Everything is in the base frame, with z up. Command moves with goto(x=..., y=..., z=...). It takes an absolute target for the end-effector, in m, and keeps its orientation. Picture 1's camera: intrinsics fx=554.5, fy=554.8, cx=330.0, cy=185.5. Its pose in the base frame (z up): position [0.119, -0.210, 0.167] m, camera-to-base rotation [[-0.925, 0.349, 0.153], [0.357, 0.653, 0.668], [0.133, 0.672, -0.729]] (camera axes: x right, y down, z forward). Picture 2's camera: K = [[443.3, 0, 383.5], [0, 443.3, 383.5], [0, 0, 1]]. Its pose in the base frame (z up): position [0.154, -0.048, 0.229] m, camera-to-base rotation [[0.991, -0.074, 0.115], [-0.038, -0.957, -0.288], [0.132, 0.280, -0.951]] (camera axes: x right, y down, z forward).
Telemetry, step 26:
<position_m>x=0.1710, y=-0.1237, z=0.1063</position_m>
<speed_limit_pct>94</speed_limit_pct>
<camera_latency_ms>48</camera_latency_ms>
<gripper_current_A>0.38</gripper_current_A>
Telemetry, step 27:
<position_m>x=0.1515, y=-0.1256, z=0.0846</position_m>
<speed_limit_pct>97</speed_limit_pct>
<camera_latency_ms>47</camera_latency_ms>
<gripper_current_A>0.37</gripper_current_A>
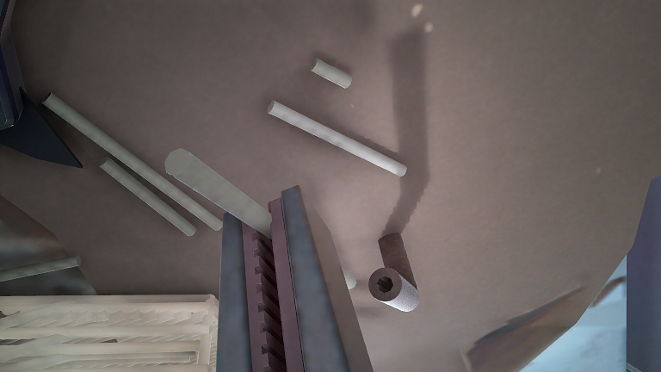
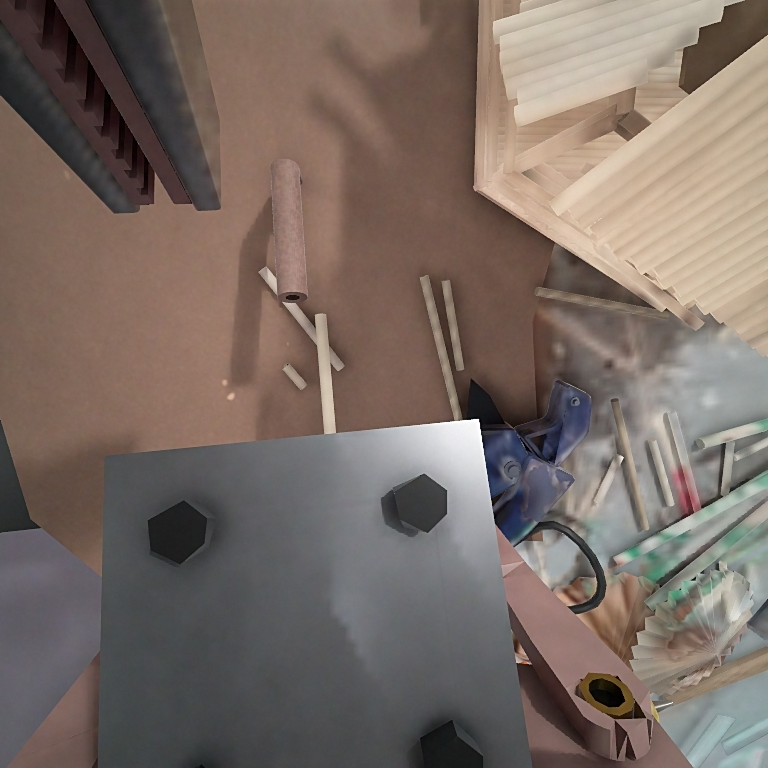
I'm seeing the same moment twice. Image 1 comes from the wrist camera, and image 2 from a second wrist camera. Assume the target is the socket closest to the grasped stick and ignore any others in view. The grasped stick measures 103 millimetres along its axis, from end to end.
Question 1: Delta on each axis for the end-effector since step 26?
x=-0.0195, y=-0.0019, z=-0.0217
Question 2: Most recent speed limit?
97%
